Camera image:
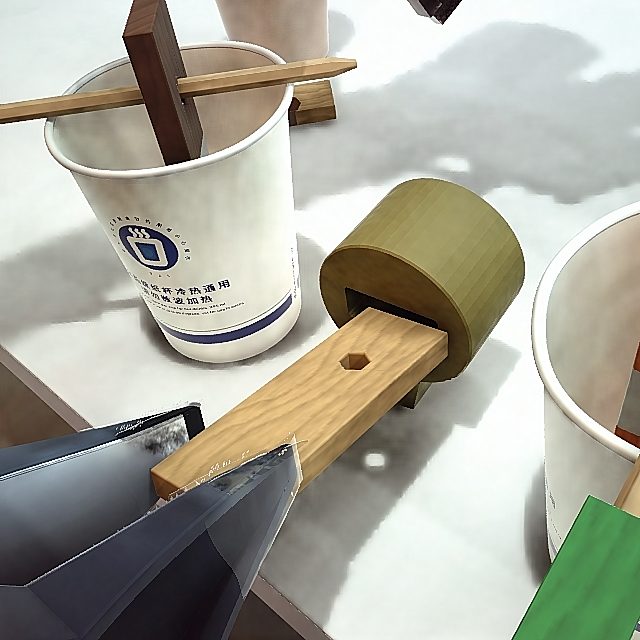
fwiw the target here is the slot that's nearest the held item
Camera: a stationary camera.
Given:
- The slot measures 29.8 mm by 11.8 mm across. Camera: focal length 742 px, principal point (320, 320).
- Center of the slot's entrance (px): (390, 318)
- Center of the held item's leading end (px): (407, 330)
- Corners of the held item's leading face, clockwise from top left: (368, 305), (448, 331), (448, 356), (369, 329)
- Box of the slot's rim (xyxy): [344, 286, 438, 351]
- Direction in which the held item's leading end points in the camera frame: [0.63, -0.45, 0.63]
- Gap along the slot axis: 1.5 mm
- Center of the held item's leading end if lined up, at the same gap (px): (387, 321)
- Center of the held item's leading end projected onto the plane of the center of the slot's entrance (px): (410, 326)
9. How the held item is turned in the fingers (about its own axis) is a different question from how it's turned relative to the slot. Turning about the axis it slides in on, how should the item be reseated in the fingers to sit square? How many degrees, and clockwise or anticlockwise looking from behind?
7 degrees anticlockwise
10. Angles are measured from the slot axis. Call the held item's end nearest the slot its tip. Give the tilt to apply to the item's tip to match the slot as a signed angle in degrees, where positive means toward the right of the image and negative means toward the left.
-9°
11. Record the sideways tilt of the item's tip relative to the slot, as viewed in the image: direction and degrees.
Right, 9°
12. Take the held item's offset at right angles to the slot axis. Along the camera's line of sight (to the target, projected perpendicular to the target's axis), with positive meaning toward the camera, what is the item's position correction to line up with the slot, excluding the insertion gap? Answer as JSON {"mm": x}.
{"mm": -2.7}
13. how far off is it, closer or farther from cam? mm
closer, 2.7 mm
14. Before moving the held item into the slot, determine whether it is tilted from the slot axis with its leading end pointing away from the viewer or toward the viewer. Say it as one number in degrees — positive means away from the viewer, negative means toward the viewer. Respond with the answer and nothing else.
10
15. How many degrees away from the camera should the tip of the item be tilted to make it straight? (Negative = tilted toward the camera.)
-10°
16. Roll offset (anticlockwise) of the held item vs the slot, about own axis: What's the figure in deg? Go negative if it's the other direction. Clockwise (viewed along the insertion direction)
6
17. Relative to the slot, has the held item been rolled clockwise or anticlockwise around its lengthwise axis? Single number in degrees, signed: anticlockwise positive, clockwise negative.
6
